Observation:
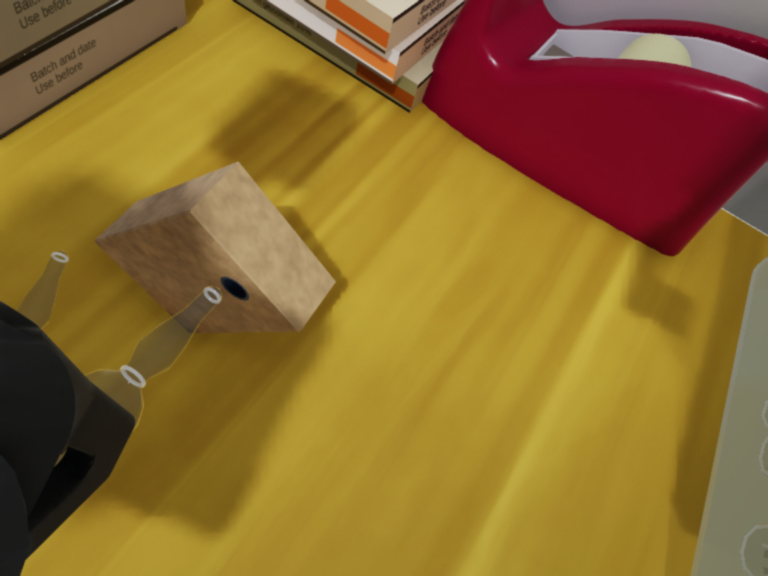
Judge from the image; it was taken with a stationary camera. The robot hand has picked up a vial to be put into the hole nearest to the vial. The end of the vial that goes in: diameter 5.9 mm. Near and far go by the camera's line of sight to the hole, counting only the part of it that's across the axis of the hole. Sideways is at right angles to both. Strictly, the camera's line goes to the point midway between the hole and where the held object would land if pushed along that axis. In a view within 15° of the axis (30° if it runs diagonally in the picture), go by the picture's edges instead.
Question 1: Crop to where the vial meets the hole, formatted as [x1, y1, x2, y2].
[130, 240, 280, 390]
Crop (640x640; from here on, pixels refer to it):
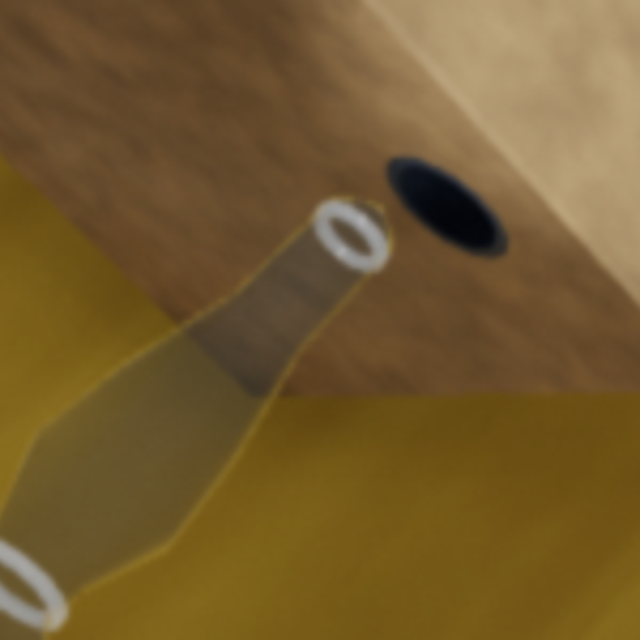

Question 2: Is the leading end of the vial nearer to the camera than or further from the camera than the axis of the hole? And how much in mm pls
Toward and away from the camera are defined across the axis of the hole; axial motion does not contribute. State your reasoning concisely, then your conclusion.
Leading end at (381, 205), hole at (447, 208)
Gap along the axis ≈ 1.1 mm
Pushed straight in, it lands at (392, 192)
Its miss has a component of 21.7 px further from the camera
Scale that way ≈ 6.49 px/mm
Offset = 21.7 / 6.49 = 3.3 mm
Final answer: 3.3 mm further

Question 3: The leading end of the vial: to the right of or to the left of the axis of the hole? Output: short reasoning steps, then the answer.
Leading end at (381, 205), hole at (447, 208)
Gap along the axis ≈ 1.1 mm
Pushed straight in, it lands at (392, 192)
Its miss has a component of 51.7 px to the left
Scale that way ≈ 16.63 px/mm
Offset = 51.7 / 16.63 = 3.1 mm
Final answer: Left

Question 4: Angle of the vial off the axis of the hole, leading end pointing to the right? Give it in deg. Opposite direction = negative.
3

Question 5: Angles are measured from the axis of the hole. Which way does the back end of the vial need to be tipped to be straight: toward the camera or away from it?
The back end needs to be tipped away from the camera.
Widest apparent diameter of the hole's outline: 120 px
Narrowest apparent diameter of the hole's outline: 47 px
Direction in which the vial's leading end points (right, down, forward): [0.44, -0.63, 0.64]
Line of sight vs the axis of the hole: 67°
